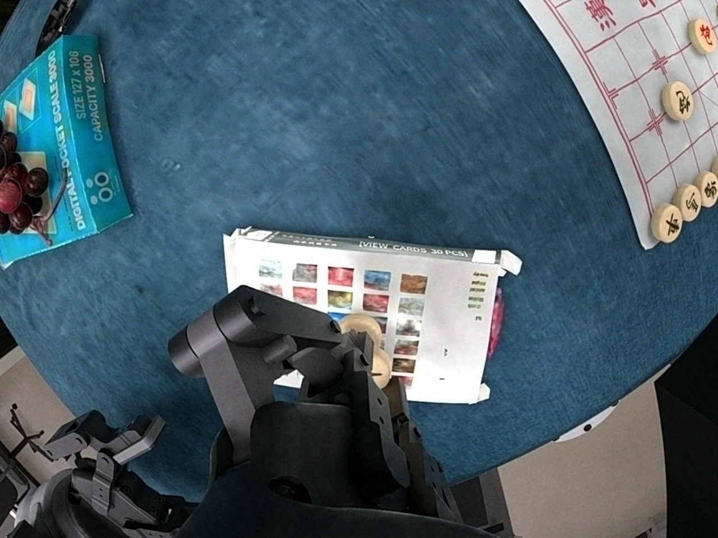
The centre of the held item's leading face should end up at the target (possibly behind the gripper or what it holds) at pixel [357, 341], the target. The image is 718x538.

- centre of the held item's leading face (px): [368, 364]
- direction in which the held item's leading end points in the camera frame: [0.21, -0.24, 0.95]
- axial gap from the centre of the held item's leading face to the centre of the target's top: 6.6 mm
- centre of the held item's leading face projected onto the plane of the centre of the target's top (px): [368, 357]
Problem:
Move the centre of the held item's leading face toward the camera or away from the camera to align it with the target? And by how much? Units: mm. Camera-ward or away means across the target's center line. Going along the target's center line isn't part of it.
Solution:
toward, 9.3 mm
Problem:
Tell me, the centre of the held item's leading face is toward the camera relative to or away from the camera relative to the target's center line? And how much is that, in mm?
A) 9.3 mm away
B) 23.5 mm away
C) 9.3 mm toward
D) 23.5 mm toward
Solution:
A
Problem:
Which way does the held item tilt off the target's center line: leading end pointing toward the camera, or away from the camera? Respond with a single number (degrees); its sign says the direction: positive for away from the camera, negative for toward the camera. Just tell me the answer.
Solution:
6
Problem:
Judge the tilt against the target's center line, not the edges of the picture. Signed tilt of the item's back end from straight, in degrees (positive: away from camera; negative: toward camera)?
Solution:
-6°
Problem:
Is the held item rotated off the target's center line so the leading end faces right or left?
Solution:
right
